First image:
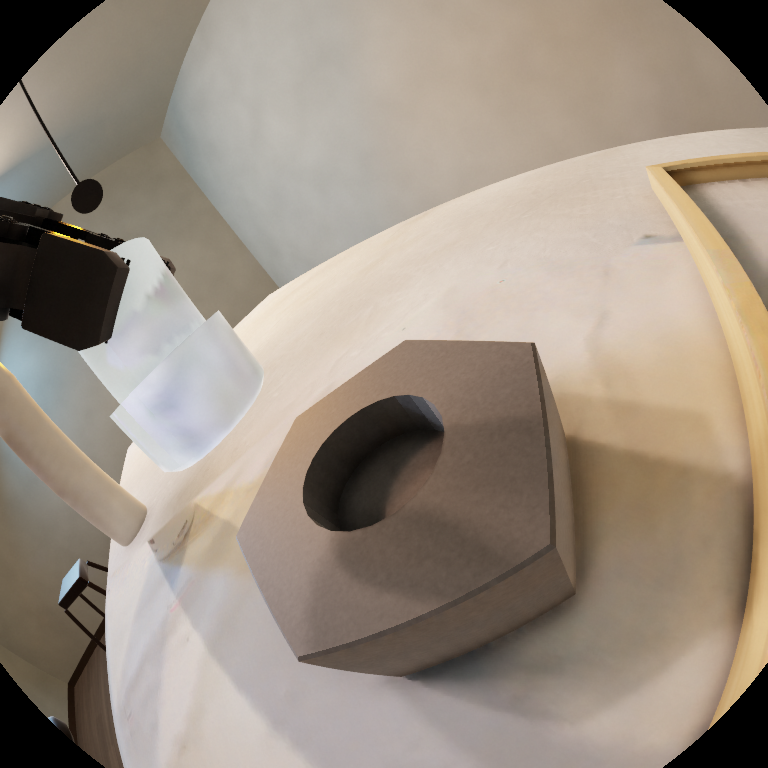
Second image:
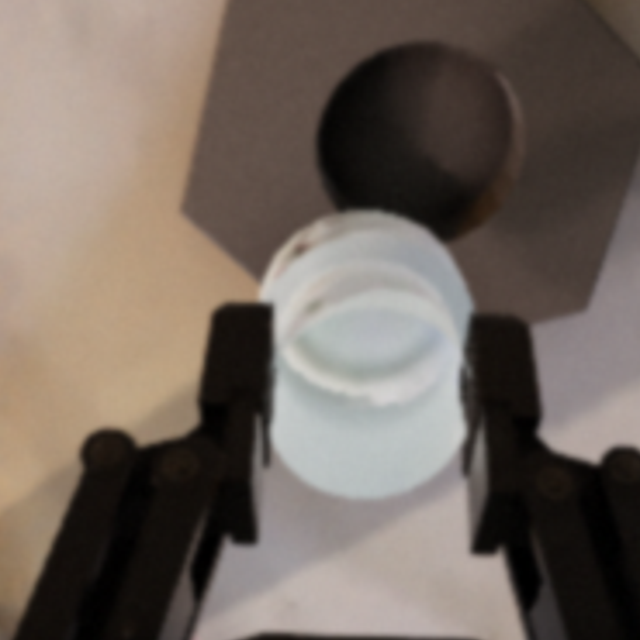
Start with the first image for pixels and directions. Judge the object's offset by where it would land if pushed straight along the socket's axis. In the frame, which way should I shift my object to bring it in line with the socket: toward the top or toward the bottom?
top
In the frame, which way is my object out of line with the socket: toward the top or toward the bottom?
bottom
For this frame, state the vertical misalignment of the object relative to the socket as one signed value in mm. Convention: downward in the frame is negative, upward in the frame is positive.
-19.6 mm
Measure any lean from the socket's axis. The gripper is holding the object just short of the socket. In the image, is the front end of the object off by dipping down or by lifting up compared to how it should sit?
down
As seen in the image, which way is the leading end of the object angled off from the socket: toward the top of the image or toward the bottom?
bottom
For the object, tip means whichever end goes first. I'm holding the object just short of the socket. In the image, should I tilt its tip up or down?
Up
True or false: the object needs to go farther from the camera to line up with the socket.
False
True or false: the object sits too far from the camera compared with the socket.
True
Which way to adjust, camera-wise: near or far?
Near.
